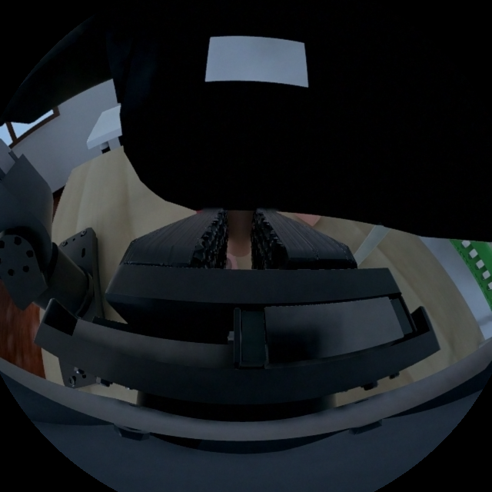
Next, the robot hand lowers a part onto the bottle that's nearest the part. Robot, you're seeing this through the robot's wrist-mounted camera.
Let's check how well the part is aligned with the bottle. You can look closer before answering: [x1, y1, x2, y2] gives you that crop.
[180, 180, 280, 280]
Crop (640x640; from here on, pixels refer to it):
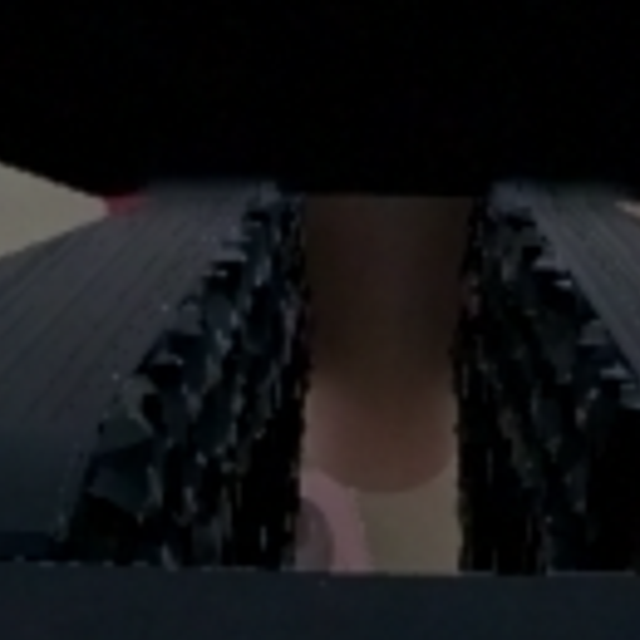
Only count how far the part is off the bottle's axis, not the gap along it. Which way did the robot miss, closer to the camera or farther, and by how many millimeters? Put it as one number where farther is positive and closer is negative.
-1.2 mm
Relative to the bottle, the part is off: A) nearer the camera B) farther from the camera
A
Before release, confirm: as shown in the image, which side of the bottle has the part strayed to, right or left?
Right
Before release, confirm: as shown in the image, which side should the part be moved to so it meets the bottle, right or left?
Left
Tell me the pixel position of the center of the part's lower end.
(381, 426)
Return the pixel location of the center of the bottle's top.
(287, 528)
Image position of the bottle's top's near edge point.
(287, 564)
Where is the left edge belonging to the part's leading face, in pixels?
(301, 429)
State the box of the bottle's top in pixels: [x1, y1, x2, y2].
[246, 493, 328, 564]
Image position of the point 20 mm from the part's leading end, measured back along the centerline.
(383, 303)
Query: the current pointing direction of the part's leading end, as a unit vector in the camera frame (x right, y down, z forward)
[-0.04, 0.58, 0.81]
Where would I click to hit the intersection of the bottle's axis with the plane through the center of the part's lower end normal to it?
(278, 420)
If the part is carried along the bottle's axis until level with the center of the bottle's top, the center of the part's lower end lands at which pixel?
(377, 534)
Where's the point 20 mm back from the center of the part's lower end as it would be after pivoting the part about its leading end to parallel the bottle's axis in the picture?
(386, 301)
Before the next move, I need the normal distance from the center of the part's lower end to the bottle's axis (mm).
11.1
